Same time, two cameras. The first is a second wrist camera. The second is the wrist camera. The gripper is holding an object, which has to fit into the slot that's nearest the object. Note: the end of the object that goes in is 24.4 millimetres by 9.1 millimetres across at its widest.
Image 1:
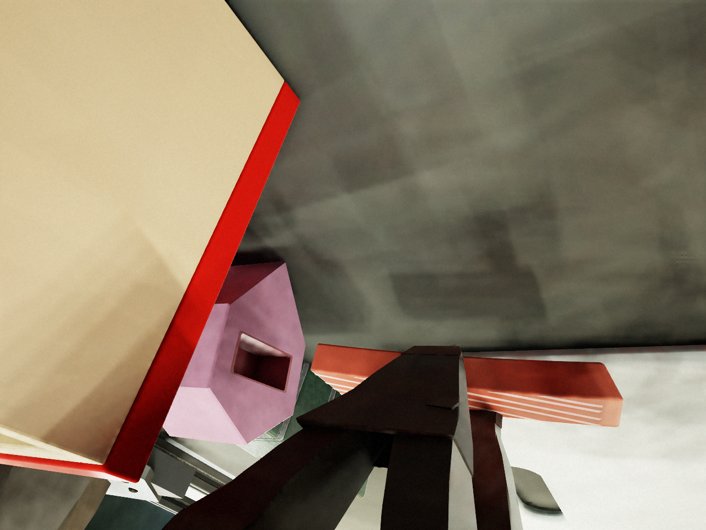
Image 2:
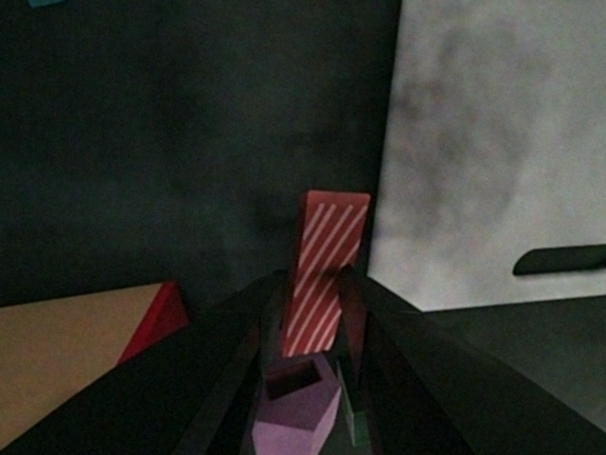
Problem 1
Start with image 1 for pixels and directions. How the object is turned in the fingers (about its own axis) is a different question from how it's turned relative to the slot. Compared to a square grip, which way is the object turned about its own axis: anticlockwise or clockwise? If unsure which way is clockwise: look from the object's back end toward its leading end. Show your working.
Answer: Across its leading end, its midline runs from (326, 384) to (332, 357)
Square in the fingers, that would run from (324, 381) to (334, 359)
So it's rolled about 20° anticlockwise
=> Anticlockwise
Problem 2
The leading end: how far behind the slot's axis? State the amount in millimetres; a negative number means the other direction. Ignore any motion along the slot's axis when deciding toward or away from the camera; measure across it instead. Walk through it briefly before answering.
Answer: Image 1: leading end at (329, 370), slot at (264, 363)
Image 2: leading end at (304, 346), slot at (293, 378)
Let g be the gap along the axis, d the offset away from image 1's camera, and s the offset downward in image 1
s ≈ 1.5 mm
In image 1 it looks 20.1 mm out along the axis: 0.79 g + 0.62 d = 20.1
In image 2 it looks 4.4 mm across the axis (right is positive): 0.78 d + 0.63 s = 4.4
Solving: g = 22.0 mm, d = 4.4 mm
=> 4.4
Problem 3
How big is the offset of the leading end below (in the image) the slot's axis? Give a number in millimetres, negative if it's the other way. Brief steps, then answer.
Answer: Leading end at (329, 370), slot at (264, 363)
Gap along the axis ≈ 22.1 mm
Pushed straight in, it lands at (272, 368)
Its miss has a component of 4.8 px toward the bottom of the picture
Scale that way ≈ 3.12 px/mm
Offset = 4.8 / 3.12 = 1.5 mm
=> 1.5
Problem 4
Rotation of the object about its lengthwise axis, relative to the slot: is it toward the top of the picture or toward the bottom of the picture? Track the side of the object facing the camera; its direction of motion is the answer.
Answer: Up
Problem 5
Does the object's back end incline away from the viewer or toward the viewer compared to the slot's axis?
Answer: Away
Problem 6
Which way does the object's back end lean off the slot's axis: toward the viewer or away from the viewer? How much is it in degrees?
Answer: Away, 2°
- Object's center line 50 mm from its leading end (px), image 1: (494, 386)
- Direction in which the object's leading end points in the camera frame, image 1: [-0.90, 0.01, 0.44]
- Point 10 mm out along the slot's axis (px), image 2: (294, 365)
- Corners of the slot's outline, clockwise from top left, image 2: (264, 376), (311, 360), (321, 380), (271, 400)
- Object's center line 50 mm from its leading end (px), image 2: (322, 259)
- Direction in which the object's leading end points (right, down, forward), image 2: [-0.14, 0.91, 0.40]
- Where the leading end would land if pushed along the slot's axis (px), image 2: (301, 376)
